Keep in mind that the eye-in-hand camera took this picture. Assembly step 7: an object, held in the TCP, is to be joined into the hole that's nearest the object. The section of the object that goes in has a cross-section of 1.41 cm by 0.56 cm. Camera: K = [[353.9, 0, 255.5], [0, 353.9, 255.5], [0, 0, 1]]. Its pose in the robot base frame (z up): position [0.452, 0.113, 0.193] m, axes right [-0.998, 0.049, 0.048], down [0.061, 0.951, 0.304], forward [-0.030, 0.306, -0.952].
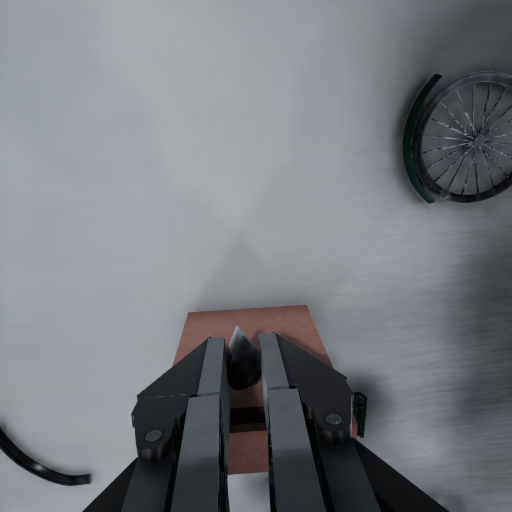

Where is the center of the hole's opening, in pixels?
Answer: [245, 415]
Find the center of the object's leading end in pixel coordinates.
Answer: [243, 383]
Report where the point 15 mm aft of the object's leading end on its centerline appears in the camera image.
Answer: [242, 351]
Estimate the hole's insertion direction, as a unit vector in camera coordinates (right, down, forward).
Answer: [0.05, 0.95, 0.31]
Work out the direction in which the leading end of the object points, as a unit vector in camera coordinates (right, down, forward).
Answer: [0.02, 0.92, 0.39]
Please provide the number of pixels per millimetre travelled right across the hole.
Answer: 2.7
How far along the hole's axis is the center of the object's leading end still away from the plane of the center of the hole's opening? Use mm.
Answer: 7 mm
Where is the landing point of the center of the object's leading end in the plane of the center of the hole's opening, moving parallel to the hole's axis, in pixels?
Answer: [244, 398]
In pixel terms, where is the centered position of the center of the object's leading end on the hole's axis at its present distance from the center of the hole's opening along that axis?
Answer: [244, 400]
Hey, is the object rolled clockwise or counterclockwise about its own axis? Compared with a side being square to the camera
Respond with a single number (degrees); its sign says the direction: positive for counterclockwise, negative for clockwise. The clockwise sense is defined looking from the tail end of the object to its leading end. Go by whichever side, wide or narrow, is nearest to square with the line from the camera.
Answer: 17
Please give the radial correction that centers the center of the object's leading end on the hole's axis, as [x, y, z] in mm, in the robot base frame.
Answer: [0.0, 0.0, 9.3]
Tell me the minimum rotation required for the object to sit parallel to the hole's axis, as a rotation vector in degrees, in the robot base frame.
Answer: [5, 0, 1]
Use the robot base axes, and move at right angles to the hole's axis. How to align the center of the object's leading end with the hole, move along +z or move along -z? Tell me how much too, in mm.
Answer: 9 mm +z
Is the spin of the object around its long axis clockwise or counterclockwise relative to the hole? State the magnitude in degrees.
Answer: 18 deg counterclockwise
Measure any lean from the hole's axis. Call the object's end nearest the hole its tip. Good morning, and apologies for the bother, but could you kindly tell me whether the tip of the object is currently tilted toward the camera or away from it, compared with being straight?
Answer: Away
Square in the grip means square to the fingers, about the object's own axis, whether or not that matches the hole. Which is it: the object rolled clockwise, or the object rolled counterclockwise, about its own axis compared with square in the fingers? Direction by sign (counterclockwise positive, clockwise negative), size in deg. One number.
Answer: 17
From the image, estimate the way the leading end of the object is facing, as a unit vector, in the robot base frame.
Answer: [0.02, 1.00, -0.09]
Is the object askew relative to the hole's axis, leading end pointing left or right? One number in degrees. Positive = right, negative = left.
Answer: -1
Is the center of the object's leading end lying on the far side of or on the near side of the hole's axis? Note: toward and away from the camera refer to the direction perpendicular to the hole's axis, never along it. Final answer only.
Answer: Far side
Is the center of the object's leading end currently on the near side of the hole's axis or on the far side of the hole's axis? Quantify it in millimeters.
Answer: 9 mm to the far side
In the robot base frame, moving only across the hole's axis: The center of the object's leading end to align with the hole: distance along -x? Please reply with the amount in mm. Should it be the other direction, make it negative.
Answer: 0
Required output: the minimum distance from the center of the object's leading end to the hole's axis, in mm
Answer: 9
